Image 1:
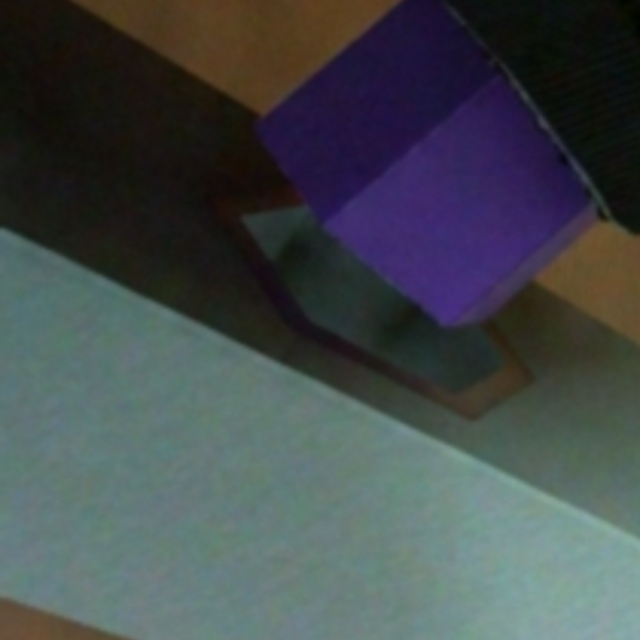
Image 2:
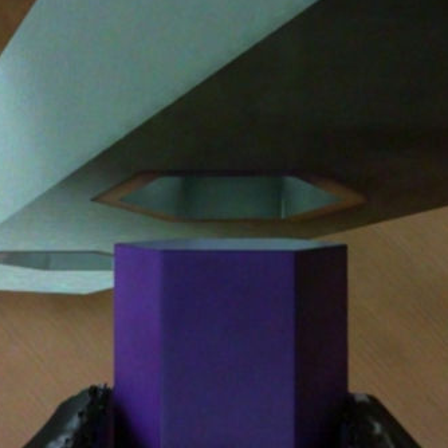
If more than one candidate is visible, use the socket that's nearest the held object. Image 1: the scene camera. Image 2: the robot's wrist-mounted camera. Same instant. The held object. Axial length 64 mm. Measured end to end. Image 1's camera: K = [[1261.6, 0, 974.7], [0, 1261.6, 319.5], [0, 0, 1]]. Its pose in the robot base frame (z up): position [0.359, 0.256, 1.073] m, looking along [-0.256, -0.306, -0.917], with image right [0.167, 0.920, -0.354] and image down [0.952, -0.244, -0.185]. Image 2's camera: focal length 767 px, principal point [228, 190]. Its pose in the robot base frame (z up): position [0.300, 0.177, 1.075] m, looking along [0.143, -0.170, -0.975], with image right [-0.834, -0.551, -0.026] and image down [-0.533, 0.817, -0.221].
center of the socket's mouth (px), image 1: [383, 295]
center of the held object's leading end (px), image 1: [375, 230]
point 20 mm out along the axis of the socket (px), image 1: [506, 151]
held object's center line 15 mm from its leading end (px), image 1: [492, 129]
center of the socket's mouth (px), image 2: [230, 200]
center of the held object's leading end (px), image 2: [230, 243]
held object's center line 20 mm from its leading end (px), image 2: [230, 407]
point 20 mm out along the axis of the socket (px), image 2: [229, 354]
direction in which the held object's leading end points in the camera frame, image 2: [0.00, -1.00, 0.01]
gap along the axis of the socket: 6.7 mm
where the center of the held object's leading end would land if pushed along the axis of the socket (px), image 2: [230, 189]
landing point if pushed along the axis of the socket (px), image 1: [332, 281]

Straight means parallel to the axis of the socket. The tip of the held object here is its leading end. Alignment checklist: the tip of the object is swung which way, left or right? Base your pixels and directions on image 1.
left

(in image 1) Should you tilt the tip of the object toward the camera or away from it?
away

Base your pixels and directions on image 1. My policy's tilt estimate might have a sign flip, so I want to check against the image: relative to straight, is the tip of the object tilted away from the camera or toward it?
The tip is tilted toward the camera.

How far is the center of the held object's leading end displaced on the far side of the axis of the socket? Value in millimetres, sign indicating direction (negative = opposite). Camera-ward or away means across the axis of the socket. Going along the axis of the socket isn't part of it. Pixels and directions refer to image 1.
-4.4

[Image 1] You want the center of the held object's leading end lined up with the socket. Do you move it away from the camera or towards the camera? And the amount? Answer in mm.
away, 4.4 mm

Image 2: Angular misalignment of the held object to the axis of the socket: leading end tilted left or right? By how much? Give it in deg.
0°
